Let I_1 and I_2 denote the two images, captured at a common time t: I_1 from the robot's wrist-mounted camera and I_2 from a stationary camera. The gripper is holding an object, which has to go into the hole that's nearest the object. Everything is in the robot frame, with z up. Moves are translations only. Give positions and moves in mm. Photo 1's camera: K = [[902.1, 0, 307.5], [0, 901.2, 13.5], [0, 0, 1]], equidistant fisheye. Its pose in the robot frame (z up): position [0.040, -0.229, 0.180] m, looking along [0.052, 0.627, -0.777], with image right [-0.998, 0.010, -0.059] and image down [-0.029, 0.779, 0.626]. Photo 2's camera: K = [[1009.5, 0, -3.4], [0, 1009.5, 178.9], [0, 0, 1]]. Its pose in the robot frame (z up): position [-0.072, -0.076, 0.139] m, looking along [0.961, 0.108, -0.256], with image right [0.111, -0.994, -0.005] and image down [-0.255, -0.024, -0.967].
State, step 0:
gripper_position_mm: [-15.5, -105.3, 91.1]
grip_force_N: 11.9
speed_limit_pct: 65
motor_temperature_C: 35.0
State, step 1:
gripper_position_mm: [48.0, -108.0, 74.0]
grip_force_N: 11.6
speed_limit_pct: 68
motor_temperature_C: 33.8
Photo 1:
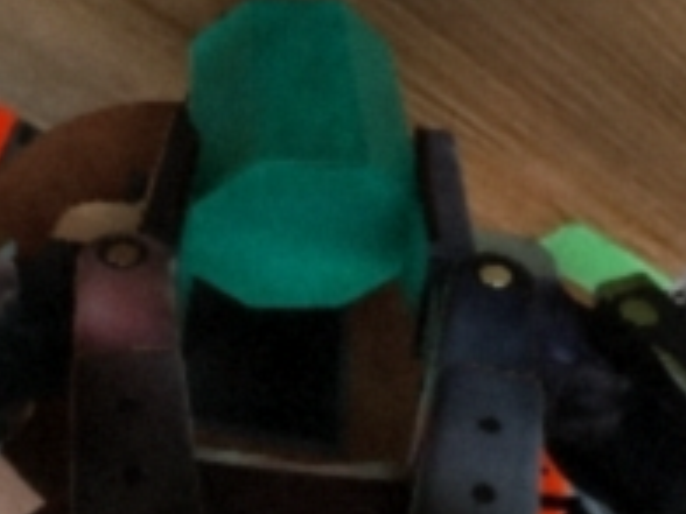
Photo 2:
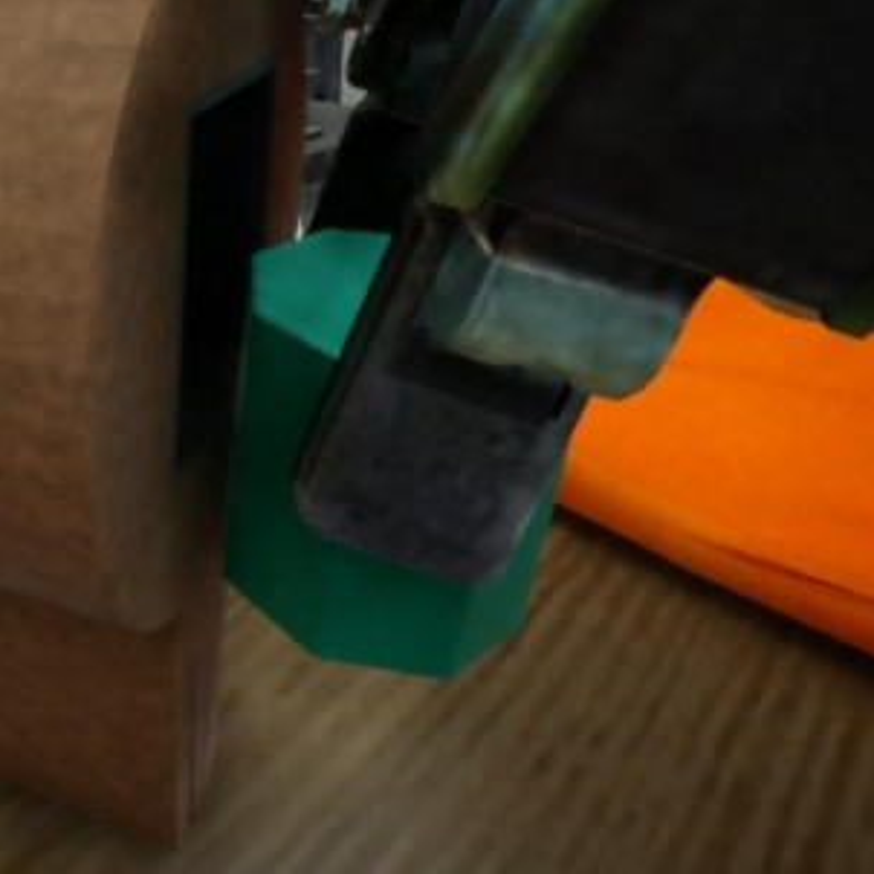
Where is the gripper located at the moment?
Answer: [48.0, -108.0, 74.0]
